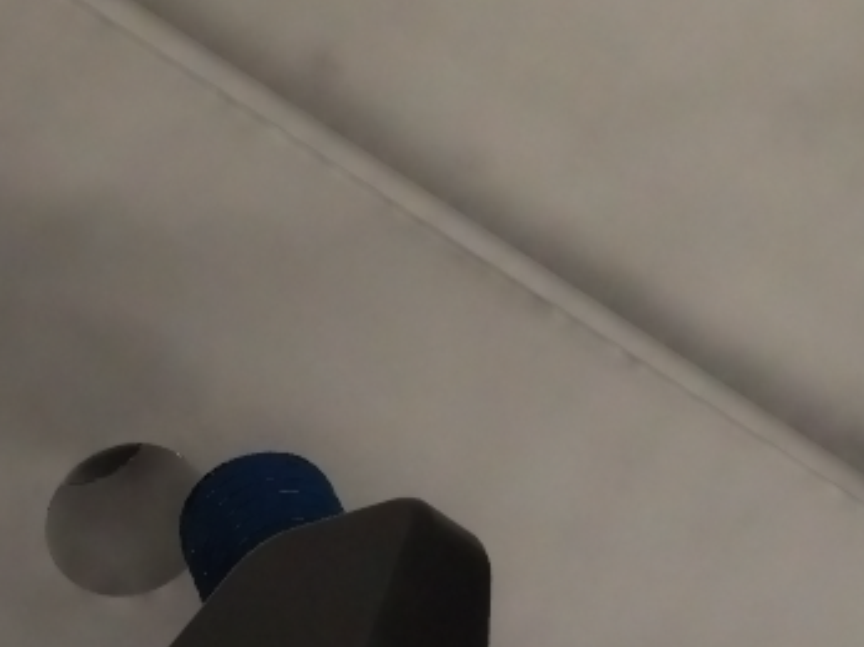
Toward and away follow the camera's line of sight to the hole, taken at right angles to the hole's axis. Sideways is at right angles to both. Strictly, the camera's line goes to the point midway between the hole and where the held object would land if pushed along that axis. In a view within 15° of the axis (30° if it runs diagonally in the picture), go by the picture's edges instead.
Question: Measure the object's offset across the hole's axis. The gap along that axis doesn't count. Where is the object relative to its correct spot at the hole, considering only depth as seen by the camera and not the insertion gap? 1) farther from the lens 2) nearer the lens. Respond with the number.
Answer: 2
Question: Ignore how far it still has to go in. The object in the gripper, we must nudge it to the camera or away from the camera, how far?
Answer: Away from the camera, 2.1 mm.
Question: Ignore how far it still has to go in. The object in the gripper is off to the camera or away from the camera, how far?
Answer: To the camera, 2.1 mm.
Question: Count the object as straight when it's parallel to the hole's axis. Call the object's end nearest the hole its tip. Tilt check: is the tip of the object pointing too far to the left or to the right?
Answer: right
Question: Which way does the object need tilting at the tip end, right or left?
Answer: Left
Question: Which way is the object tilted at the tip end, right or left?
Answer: Right
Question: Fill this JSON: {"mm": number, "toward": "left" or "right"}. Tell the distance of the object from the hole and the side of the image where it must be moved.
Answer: {"mm": 5.9, "toward": "left"}
